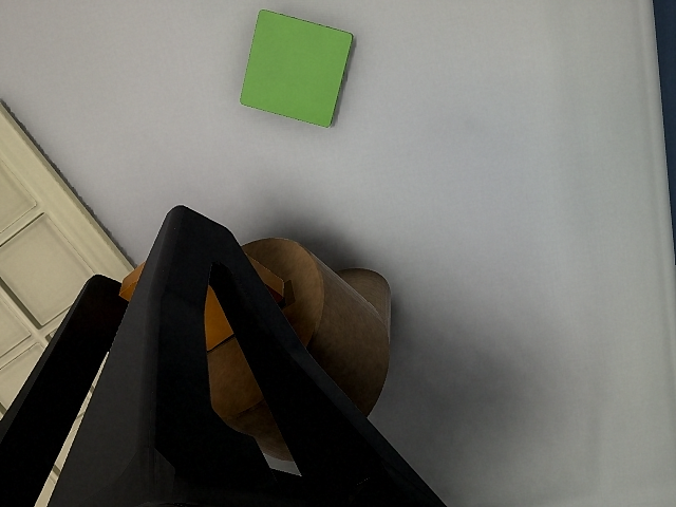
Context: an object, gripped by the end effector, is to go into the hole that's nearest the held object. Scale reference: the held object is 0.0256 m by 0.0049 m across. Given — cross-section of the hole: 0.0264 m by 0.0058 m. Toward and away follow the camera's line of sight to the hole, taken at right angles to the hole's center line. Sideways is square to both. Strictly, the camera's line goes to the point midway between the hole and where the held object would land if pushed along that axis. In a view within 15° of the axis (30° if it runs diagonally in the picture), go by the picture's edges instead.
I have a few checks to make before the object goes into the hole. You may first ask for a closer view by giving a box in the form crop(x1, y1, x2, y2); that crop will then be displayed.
crop(140, 180, 370, 410)
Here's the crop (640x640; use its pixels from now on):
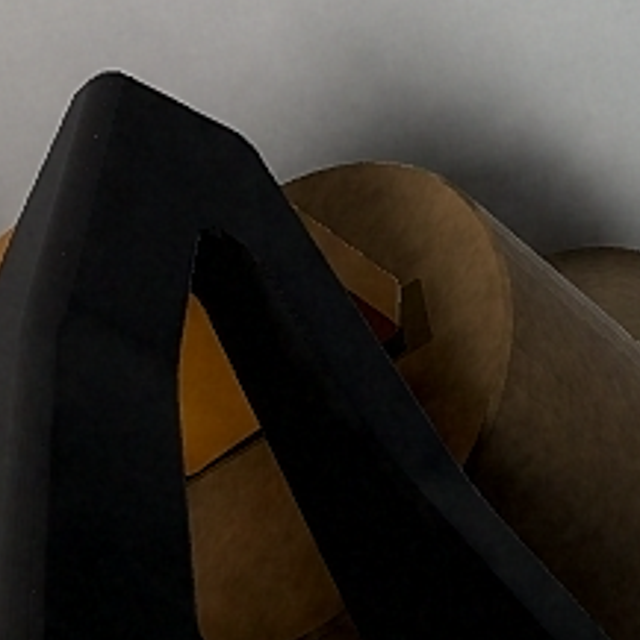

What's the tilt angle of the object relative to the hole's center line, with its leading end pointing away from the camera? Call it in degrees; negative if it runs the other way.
-12

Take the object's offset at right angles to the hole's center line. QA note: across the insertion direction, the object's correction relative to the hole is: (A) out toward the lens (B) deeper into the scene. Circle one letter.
B

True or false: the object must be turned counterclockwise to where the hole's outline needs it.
True

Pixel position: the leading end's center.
[293, 384]

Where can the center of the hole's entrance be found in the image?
[275, 399]

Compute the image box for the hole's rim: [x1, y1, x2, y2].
[152, 297, 406, 499]

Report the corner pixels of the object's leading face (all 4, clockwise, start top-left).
[191, 436], [405, 285], [404, 329], [186, 480]

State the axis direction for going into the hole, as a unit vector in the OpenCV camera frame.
[0.54, 0.49, 0.68]

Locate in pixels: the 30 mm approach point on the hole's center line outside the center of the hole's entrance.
[17, 227]

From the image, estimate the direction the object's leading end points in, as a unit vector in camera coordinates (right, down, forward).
[0.67, 0.53, 0.51]

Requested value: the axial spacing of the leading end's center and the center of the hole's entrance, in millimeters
2.9 mm

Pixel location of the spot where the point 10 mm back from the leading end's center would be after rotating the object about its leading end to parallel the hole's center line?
[213, 330]

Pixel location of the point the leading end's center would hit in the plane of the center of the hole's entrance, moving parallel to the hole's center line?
[315, 400]
